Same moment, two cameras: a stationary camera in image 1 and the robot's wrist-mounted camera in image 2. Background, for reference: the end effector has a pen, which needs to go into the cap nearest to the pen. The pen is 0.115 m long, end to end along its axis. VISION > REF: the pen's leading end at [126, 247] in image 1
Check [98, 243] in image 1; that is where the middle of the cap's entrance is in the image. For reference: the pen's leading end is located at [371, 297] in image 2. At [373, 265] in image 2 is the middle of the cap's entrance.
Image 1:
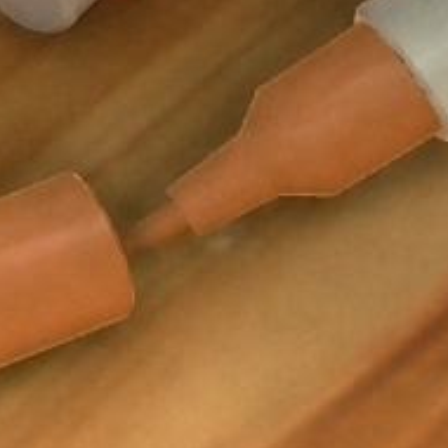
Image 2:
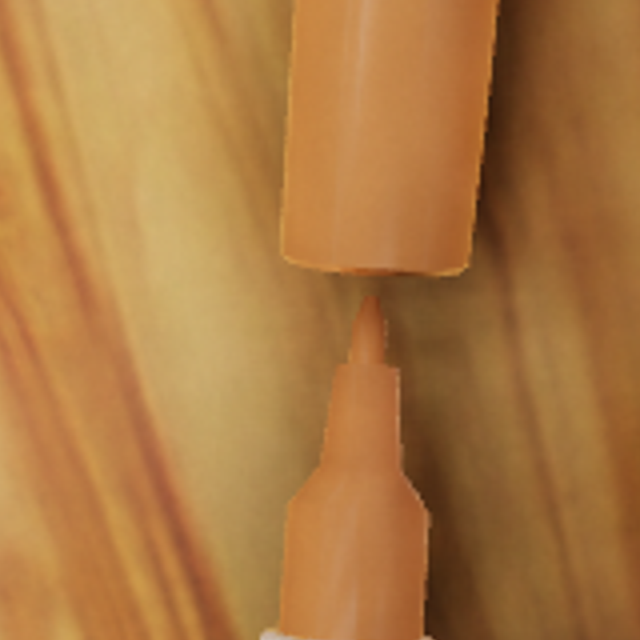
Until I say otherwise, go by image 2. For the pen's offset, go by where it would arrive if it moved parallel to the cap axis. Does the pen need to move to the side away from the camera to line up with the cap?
No
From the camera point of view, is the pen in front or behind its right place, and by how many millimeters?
Behind, 2 mm
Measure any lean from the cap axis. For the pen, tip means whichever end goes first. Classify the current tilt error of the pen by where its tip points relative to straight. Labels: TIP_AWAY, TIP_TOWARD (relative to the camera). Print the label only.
TIP_AWAY
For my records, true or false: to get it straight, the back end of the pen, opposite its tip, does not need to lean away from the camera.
False
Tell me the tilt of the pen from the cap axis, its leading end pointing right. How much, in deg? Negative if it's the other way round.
-1.3
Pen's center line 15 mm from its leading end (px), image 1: [294, 142]
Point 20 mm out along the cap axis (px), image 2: [350, 540]
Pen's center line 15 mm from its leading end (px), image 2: [357, 509]
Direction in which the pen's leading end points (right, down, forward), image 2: [0.06, -1.00, -0.05]
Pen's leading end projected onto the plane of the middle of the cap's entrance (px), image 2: [374, 262]
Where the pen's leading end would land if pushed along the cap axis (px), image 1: [98, 258]
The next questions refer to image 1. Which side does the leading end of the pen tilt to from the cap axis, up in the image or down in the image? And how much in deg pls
10.8° down
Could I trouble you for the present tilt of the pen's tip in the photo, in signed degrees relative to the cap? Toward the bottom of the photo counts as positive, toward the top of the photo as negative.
+10.8°
